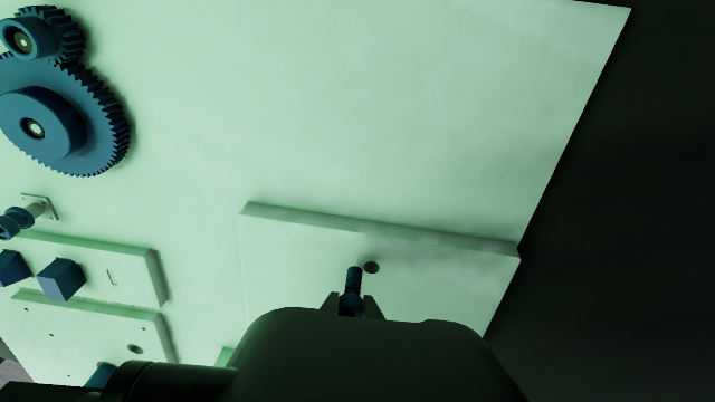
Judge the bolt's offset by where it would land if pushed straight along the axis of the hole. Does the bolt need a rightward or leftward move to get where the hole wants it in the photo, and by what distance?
Rightward, 8.7 mm

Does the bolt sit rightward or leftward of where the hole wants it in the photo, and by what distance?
Leftward, 8.7 mm

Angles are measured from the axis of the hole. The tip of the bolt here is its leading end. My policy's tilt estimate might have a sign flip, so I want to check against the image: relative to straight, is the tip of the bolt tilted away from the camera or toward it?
The tip is tilted toward the camera.
